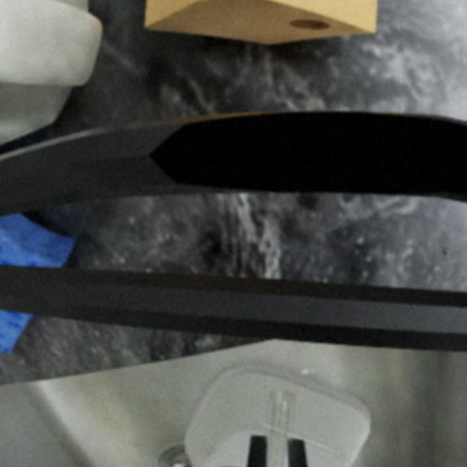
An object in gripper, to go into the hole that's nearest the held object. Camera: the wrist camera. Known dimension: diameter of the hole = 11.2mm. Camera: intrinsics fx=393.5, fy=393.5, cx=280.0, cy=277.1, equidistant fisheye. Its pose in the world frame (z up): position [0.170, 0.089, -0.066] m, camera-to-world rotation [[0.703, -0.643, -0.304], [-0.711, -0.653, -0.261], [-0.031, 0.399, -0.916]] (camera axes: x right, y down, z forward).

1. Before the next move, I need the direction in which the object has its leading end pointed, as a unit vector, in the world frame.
[0.74, 0.63, -0.23]
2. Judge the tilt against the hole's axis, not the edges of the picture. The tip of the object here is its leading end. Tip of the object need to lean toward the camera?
Yes
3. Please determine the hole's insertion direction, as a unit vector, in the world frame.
[0.75, 0.66, 0.00]
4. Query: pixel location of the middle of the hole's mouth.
(309, 24)
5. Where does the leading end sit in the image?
(282, 395)
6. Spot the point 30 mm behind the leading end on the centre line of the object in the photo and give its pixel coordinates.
(276, 458)
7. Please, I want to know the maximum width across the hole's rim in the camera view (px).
42 px
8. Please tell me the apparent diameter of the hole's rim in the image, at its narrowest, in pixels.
9 px
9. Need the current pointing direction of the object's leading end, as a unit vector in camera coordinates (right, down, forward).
[0.08, -0.98, -0.18]
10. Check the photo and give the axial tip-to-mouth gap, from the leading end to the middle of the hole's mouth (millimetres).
124.8 mm
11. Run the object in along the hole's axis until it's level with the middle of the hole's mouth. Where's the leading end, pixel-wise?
(311, 28)
